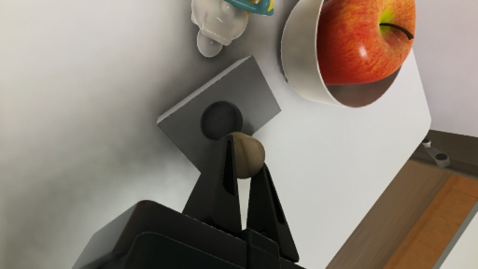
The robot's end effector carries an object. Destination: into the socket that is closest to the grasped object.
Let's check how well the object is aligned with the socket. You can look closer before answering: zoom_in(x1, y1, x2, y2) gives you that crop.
zoom_in(130, 70, 300, 240)
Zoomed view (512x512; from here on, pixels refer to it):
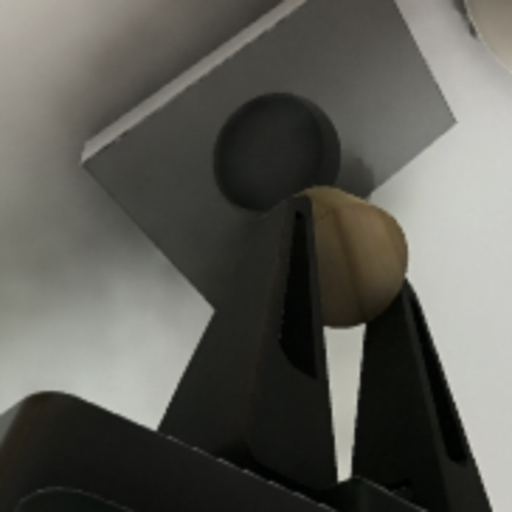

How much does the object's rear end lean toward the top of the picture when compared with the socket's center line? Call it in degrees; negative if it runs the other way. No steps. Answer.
2

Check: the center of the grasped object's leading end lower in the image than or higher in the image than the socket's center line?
Lower

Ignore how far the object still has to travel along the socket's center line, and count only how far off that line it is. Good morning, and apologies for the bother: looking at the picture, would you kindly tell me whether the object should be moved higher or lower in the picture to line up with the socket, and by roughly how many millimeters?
Higher, by 23.4 mm
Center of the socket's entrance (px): [279, 160]
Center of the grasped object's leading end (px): [318, 242]
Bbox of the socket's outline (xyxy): [213, 93, 340, 224]
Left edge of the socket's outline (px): [213, 165]
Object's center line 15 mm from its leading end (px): [341, 259]
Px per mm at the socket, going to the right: 3.7
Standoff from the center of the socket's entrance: 1.3 mm
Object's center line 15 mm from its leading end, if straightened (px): [339, 261]
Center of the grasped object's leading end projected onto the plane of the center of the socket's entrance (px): [316, 240]
